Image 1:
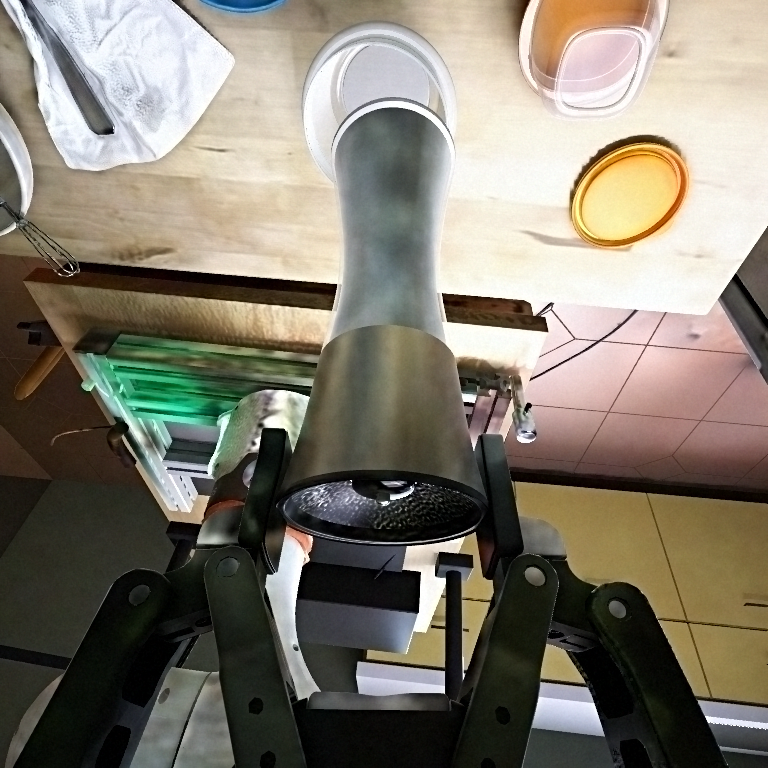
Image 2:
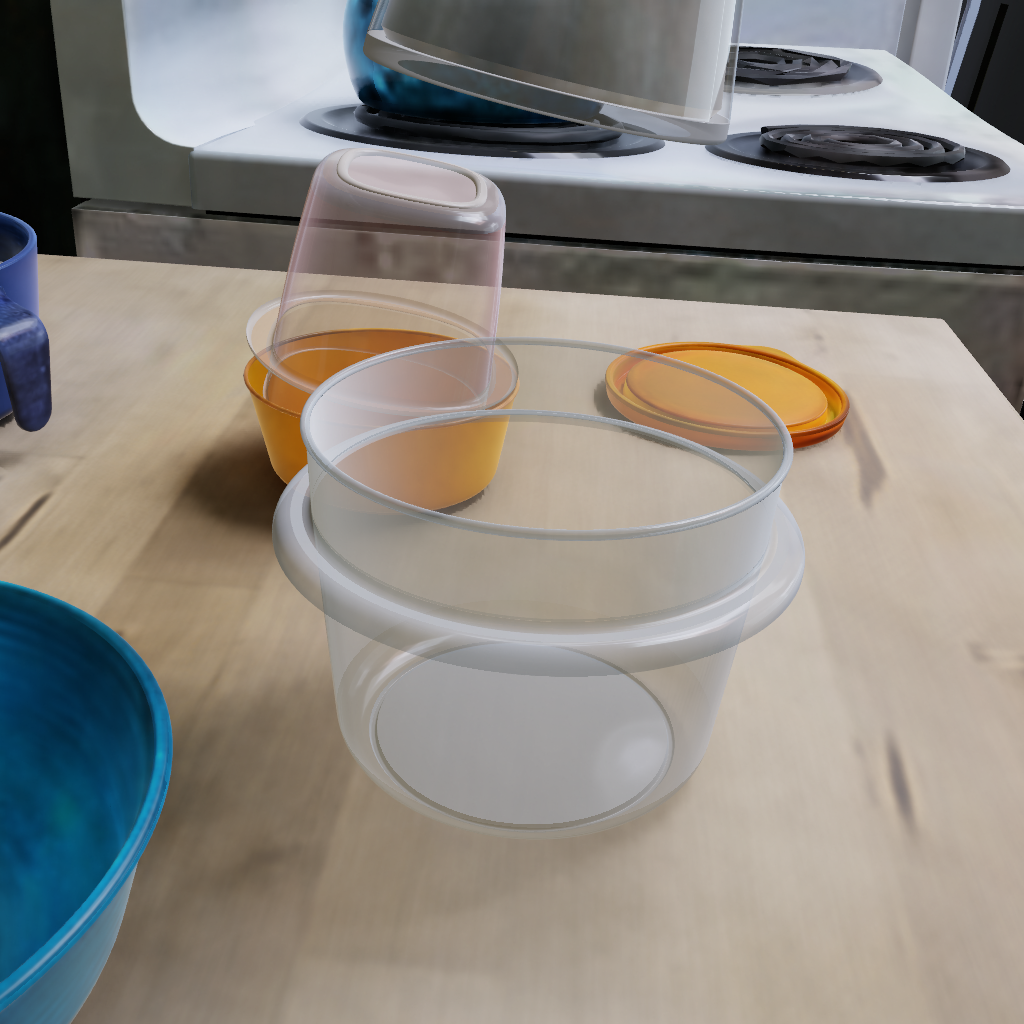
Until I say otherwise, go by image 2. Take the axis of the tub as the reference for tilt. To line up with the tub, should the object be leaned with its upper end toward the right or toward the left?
Its upper end should be leaned toward the left.
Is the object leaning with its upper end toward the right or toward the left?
Its upper end is leaning toward the right.
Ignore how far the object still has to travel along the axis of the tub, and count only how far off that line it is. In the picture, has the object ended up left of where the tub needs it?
Yes
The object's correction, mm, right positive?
4 mm
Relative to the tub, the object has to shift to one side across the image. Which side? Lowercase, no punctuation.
right
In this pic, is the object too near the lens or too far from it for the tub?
Too far
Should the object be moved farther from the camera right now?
No
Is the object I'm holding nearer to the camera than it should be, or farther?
It's farther than it should be.
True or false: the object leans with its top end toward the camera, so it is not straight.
False
